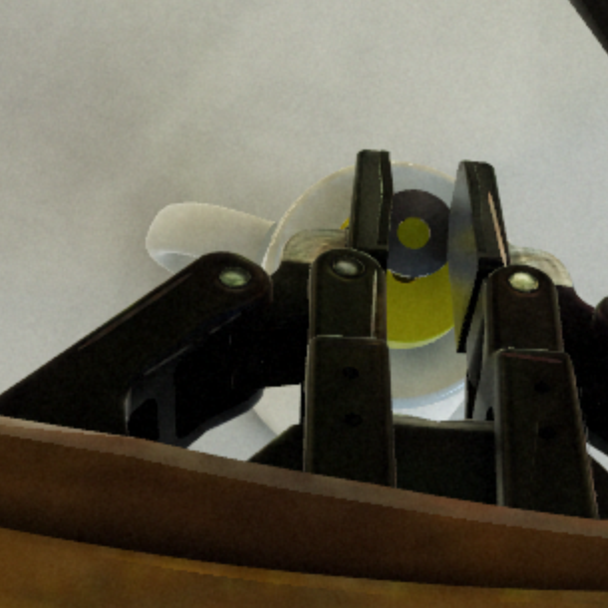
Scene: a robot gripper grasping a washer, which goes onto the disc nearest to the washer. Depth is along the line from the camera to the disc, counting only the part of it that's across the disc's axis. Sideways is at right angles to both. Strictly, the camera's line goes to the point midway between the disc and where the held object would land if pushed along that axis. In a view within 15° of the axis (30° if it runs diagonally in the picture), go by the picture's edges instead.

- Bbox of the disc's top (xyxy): [328, 194, 480, 342]
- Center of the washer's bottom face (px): [412, 234]
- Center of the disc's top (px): [405, 267]

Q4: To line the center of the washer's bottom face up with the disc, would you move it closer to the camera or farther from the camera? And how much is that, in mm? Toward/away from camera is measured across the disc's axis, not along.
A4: Closer, 0.5 mm
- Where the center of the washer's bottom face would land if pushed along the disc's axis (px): [397, 259]
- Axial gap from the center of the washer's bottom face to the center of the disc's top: 24.1 mm
